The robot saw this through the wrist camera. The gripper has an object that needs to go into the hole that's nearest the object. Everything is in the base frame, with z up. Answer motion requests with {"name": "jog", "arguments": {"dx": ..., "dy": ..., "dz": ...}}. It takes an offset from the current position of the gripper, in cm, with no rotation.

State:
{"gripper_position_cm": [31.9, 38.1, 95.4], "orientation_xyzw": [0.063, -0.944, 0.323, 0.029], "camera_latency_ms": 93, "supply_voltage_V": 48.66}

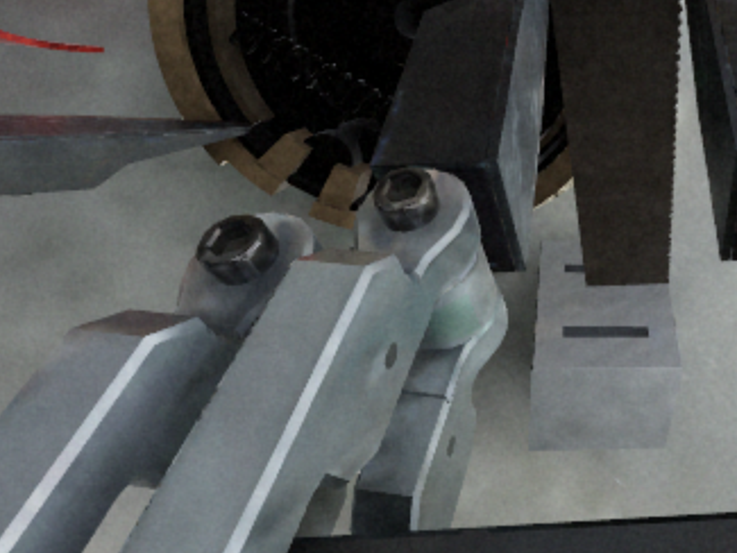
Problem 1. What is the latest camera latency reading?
93 ms
